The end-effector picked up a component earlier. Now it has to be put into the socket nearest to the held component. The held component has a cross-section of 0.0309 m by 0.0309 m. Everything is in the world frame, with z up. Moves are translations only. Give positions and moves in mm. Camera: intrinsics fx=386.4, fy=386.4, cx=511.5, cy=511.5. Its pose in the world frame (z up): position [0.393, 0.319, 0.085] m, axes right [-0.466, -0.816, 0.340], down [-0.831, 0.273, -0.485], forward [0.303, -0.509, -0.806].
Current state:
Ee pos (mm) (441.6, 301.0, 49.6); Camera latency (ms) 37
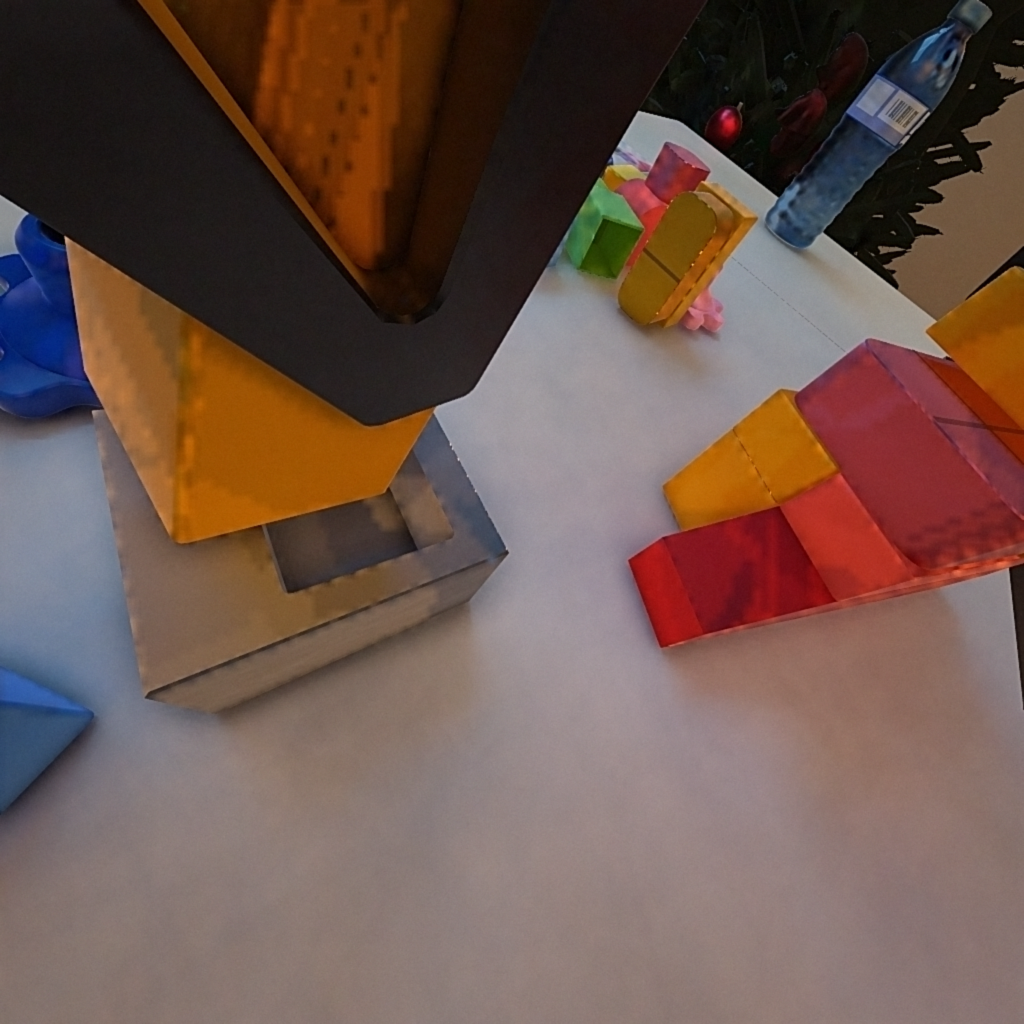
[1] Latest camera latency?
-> 37 ms
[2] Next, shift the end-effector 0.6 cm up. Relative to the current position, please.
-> (0.0, 0.0, 6.0)
